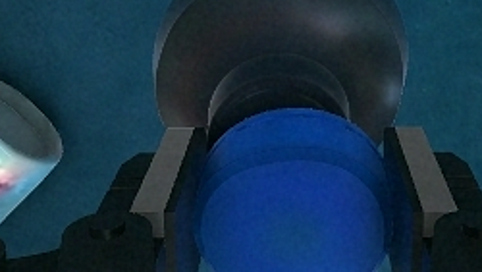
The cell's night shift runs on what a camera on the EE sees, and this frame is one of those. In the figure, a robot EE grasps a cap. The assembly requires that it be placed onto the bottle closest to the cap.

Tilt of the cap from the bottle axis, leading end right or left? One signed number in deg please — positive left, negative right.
-0.8
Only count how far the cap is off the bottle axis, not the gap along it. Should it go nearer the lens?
Yes
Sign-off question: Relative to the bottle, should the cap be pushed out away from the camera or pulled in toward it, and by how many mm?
In toward the camera, 5 mm
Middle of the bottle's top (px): [279, 149]
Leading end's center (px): [294, 186]
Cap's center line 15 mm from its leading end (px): [295, 234]
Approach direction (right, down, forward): [-0.02, -0.25, 0.97]
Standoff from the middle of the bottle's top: 5 mm
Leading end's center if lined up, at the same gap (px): [279, 161]
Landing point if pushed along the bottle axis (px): [293, 173]
